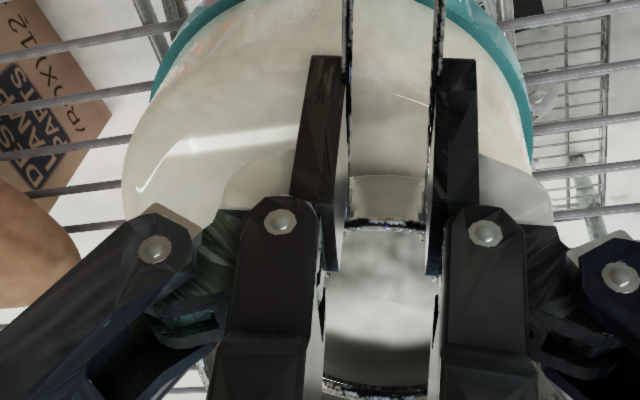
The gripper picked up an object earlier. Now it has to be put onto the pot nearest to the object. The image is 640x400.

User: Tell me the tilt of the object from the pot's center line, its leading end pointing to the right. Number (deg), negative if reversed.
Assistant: -1
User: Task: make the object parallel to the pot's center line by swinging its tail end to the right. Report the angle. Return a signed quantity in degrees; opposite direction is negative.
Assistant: -1
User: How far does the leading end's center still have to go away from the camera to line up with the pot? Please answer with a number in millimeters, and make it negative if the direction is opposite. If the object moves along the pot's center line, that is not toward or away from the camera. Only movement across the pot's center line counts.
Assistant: -12.8
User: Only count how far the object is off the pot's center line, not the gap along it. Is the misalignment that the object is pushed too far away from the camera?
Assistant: Yes
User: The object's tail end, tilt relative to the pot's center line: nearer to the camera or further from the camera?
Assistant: nearer
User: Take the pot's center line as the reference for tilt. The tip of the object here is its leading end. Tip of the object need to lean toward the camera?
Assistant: Yes
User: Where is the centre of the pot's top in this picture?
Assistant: x=317, y=247
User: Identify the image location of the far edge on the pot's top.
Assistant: x=310, y=362
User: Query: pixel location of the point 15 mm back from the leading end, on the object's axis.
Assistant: x=382, y=335
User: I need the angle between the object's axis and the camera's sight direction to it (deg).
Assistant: 45
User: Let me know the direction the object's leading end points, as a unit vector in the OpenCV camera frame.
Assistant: [0.11, -0.59, 0.80]
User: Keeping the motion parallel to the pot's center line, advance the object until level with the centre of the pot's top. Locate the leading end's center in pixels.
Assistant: x=384, y=286
